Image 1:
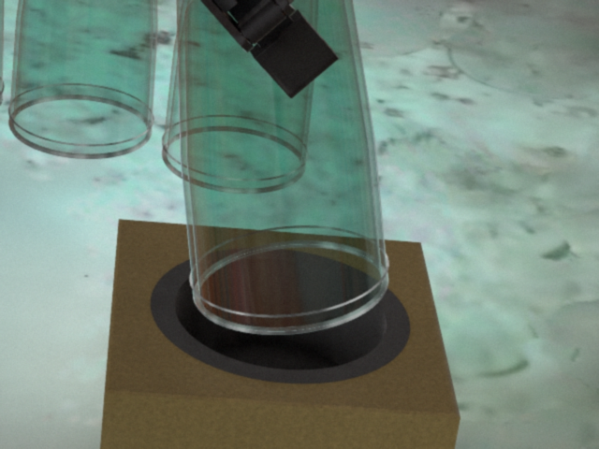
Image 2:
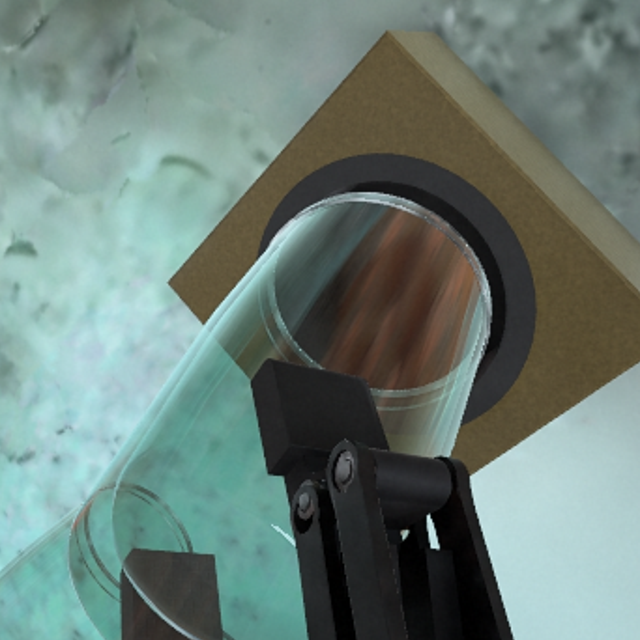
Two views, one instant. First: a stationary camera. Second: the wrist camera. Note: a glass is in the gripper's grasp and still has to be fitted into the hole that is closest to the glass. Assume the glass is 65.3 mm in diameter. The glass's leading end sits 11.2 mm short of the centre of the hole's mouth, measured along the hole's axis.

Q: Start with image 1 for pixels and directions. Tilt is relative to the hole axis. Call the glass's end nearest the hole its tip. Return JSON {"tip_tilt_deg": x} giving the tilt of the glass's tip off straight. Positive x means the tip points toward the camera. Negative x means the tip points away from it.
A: {"tip_tilt_deg": 2}
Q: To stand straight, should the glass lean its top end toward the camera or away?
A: toward
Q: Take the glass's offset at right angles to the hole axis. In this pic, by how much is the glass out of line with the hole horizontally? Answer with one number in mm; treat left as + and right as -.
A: -2 mm
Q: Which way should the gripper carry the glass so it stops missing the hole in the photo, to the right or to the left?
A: It should carry it to the left.
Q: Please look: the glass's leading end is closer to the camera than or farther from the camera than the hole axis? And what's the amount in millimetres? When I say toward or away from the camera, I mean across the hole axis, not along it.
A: 3 mm closer
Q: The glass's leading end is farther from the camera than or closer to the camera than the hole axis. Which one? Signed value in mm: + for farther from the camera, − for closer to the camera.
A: -3
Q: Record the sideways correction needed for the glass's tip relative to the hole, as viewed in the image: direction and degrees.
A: Left, 11°
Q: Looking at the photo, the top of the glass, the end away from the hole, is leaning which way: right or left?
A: left
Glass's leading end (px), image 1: x=290, y=288
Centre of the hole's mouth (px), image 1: x=280, y=311
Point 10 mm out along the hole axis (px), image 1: x=284, y=285
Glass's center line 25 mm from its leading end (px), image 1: x=284, y=219
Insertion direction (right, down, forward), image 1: [-0.11, 0.88, 0.46]
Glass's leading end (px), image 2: x=374, y=298
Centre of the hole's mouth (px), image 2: x=384, y=299
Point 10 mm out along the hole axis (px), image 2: x=372, y=309
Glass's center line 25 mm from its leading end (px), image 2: x=349, y=343
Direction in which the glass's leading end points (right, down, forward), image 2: [0.34, -0.41, 0.85]
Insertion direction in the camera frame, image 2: [0.44, -0.24, 0.87]
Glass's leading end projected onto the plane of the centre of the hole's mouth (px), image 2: x=387, y=287
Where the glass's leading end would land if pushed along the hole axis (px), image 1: x=287, y=317
